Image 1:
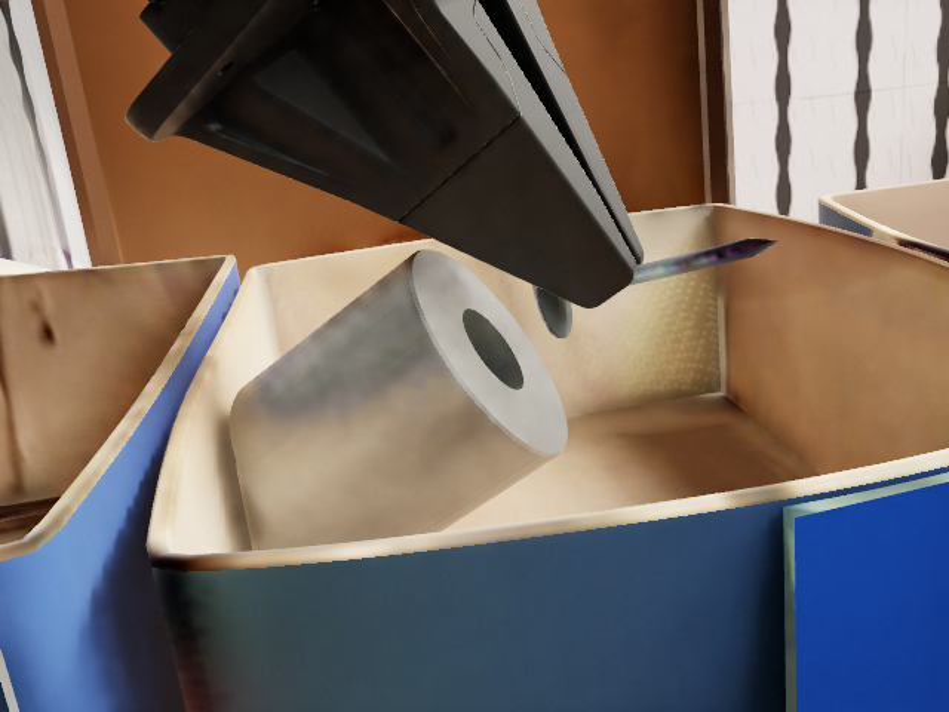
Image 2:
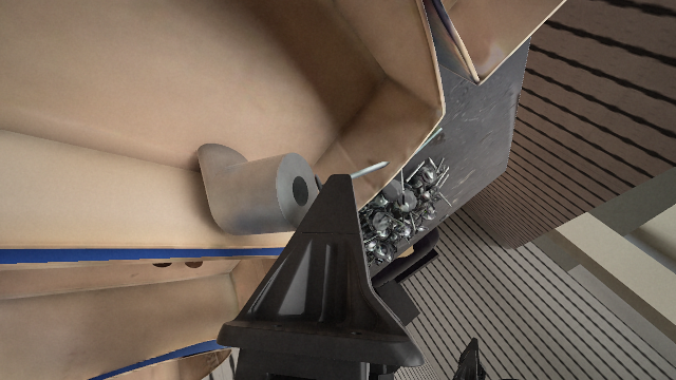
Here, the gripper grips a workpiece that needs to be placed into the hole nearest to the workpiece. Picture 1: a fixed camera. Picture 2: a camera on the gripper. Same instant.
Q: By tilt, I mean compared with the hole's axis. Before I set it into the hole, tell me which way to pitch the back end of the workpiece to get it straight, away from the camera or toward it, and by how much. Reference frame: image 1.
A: Away from the camera by 7.5°
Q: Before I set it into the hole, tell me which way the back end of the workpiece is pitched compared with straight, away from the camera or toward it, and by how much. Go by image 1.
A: Toward the camera by 7.5°
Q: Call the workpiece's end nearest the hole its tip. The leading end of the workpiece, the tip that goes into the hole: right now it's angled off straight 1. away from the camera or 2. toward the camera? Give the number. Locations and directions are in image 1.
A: 1
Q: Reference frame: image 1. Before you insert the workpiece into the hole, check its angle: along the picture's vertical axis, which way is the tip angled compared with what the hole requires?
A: Up
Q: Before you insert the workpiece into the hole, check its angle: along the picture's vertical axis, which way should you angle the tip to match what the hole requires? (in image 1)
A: Down
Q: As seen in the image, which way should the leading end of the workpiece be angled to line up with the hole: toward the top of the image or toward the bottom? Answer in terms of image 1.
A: bottom
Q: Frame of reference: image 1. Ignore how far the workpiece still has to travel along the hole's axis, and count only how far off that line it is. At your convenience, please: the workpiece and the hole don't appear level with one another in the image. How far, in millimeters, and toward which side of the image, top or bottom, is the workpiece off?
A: Toward the top, 2.3 mm
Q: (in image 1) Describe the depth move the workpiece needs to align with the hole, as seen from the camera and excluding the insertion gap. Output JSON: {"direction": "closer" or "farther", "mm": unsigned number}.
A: {"direction": "closer", "mm": 2.8}
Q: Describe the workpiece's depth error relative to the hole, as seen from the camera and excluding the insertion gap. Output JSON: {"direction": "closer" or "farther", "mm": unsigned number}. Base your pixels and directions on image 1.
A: {"direction": "farther", "mm": 2.8}
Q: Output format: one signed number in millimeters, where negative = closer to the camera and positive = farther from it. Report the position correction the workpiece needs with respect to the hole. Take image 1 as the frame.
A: -2.8
